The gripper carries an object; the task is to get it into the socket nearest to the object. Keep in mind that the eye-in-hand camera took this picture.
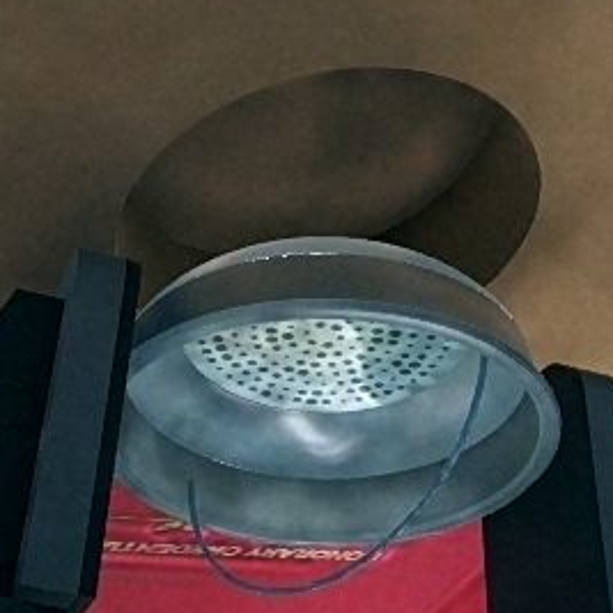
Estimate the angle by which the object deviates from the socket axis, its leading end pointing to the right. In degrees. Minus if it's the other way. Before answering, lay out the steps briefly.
Leading end at (323, 333)
30 mm back along its center line: (324, 573)
If it were straight, that would be at (381, 566)
The difference has a component of 57.4 px to the left
At about 9.75 px/mm, that's 57.4 / 9.75 = 5.9 mm
Its tail end leans asin(5.9 / 30) = 11° that way, so its leading end points to the right
Answer: 11
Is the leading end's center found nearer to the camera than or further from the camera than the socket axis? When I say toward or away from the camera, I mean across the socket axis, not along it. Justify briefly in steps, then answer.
Leading end at (323, 333), socket at (331, 232)
Gap along the axis ≈ 10.8 mm
Pushed straight in, it lands at (306, 263)
Its miss has a component of 24.0 px further from the camera
Scale that way ≈ 5.16 px/mm
Offset = 24.0 / 5.16 = 4.7 mm
Answer: further
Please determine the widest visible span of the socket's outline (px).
435 px
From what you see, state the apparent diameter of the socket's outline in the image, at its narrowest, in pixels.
279 px
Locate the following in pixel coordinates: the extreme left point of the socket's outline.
(123, 286)
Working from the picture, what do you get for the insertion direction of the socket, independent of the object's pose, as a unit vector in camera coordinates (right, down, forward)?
[-0.17, -0.74, 0.65]
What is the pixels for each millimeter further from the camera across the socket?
5.3
